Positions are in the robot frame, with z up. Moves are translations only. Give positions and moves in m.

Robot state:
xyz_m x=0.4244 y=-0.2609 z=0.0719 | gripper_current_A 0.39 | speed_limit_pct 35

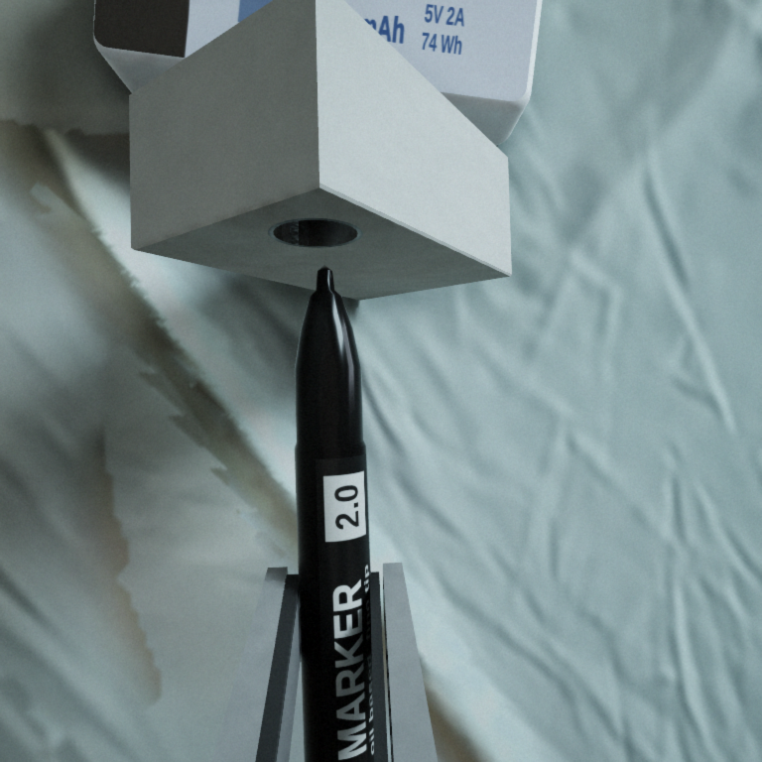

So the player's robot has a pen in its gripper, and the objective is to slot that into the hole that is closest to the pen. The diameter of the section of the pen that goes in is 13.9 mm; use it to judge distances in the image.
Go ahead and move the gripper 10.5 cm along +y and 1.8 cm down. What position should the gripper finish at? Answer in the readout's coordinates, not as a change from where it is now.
x=0.4244 y=-0.1559 z=0.0539
